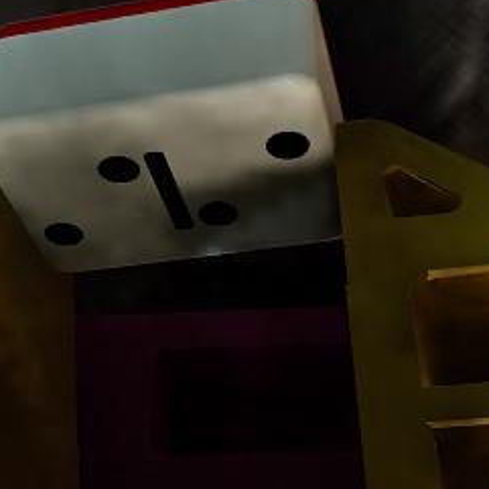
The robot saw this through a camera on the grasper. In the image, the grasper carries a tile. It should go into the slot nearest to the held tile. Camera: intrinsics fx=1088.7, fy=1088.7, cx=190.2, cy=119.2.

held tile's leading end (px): [202, 204]
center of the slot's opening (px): [274, 396]
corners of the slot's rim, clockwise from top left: [155, 349], [396, 341], [407, 448], [148, 454]
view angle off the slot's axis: 30 degrees
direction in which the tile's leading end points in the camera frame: [0.25, 0.64, 0.72]
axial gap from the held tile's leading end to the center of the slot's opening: 36.3 mm
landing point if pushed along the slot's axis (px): [239, 396]
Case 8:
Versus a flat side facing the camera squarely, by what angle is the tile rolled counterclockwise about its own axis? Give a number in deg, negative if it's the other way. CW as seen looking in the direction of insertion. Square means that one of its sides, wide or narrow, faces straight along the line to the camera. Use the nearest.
-19
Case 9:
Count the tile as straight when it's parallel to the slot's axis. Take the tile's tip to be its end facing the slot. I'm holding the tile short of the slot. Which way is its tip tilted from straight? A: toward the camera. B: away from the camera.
B
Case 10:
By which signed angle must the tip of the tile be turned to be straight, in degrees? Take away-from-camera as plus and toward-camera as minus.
-2°
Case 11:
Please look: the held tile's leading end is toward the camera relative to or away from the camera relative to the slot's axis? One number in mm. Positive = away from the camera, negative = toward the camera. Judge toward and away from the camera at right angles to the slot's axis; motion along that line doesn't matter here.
0.8
